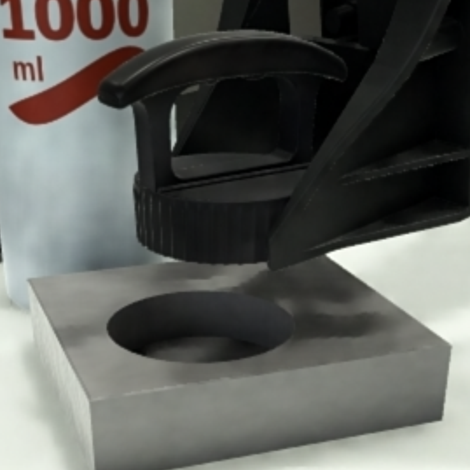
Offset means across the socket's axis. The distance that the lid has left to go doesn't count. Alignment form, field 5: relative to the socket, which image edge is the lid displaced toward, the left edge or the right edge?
Right edge

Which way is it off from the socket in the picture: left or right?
Right
